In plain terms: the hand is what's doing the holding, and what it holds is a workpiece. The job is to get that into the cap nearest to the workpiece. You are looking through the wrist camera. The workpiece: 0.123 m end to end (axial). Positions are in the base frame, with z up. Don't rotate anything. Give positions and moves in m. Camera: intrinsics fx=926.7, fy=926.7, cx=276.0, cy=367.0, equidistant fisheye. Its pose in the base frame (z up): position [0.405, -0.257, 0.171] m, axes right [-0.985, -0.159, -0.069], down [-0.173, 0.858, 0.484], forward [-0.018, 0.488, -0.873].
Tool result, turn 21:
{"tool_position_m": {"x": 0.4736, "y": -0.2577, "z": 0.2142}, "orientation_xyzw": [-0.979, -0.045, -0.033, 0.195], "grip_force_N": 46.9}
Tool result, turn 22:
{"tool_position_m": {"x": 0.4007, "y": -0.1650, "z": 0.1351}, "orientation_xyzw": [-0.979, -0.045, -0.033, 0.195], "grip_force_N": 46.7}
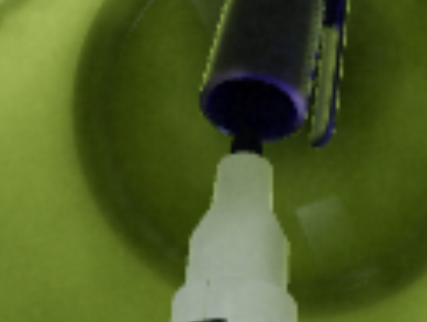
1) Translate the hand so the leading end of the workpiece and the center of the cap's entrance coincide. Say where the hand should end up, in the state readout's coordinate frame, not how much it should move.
{"x": 0.4008, "y": -0.1662, "z": 0.1305}
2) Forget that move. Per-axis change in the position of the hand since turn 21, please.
{"x": -0.0729, "y": 0.0927, "z": -0.0791}
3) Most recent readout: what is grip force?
46.7 N
